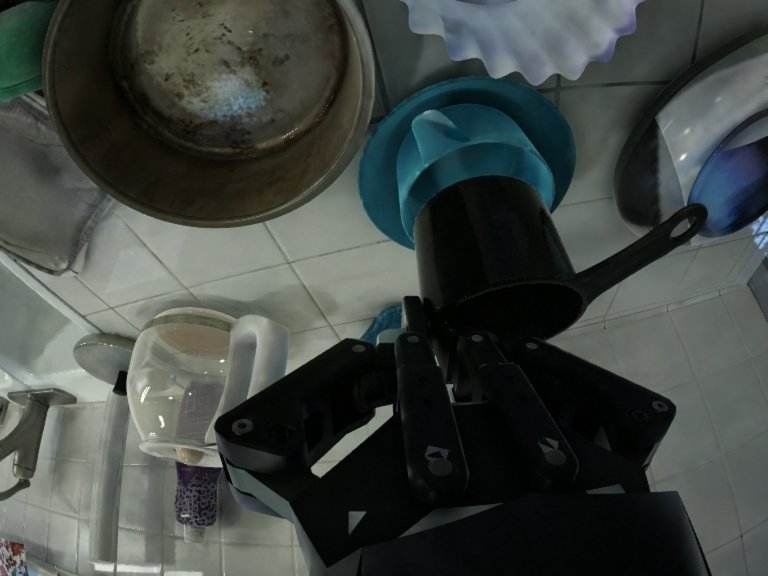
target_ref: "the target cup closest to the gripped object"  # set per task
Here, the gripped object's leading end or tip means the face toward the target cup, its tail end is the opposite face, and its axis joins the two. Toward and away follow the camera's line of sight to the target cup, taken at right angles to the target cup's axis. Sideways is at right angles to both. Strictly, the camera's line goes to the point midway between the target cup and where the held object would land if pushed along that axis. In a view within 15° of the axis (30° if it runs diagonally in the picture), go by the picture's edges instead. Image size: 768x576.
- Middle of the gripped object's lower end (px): (479, 220)
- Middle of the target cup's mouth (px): (480, 207)
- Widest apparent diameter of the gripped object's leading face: 130 px
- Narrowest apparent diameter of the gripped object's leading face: 81 px
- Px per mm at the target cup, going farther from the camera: 1.2
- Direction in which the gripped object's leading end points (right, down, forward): [-0.08, -0.86, 0.51]
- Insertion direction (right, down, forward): [-0.09, -0.81, 0.58]
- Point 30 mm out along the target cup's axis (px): (494, 245)
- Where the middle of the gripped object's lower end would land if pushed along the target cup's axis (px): (469, 193)

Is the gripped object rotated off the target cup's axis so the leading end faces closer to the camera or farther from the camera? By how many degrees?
5 deg closer

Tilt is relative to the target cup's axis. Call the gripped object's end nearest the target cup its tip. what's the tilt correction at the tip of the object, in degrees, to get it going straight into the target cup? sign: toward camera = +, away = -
-5°

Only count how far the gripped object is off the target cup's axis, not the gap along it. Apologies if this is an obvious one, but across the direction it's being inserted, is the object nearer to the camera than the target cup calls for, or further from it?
nearer

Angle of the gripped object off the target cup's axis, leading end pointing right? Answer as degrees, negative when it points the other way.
3

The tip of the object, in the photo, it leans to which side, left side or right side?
right
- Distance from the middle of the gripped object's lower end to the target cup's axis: 14.6 mm
